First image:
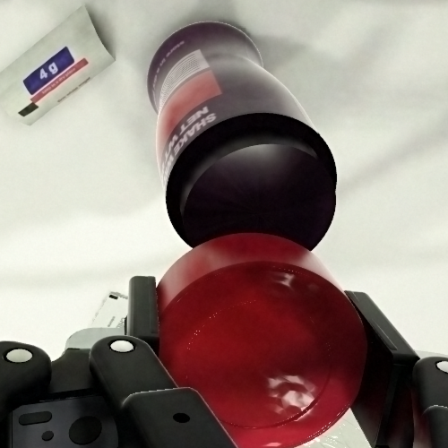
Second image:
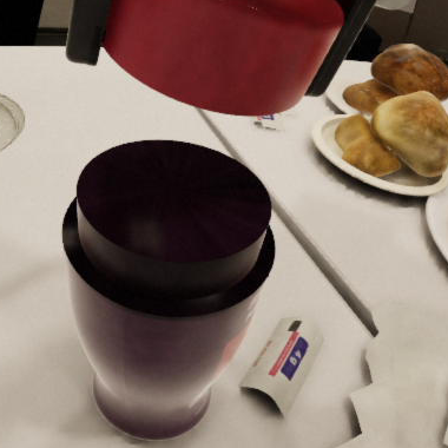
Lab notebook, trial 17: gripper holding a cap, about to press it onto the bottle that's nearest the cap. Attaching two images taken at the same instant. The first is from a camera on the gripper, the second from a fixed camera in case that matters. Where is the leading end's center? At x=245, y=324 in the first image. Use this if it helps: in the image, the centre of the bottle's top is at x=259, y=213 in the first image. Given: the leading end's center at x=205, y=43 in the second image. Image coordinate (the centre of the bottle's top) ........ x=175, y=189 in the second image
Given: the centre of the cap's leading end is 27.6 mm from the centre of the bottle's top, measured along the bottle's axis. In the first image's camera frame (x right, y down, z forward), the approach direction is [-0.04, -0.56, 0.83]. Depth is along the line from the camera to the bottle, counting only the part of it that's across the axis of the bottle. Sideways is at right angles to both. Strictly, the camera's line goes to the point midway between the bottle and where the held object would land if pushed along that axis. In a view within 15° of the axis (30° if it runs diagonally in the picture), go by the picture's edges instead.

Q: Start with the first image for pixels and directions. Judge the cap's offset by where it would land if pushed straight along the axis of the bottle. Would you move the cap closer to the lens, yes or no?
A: Yes
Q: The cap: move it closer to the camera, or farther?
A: Closer
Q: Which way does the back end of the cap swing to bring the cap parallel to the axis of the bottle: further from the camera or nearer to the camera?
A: Further
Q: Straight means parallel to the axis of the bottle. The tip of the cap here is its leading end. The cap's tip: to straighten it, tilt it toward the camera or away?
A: Toward, by 15.6°.
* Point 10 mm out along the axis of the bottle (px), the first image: x=267, y=233
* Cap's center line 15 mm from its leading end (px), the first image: x=253, y=354
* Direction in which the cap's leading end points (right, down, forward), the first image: [0.04, -0.33, 0.94]
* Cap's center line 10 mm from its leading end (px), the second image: x=220, y=4
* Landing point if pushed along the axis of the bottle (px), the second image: x=187, y=149
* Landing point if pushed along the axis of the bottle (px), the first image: x=226, y=261
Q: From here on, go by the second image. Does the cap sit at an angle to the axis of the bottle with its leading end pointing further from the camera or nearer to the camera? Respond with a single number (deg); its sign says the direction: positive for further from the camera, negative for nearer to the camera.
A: +12.2
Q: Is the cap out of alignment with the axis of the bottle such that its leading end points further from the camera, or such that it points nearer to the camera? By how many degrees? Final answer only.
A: 12.2° further
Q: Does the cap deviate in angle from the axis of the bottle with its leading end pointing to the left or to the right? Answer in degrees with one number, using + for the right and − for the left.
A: -9.9
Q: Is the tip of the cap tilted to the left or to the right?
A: The tip is tilted to the left.
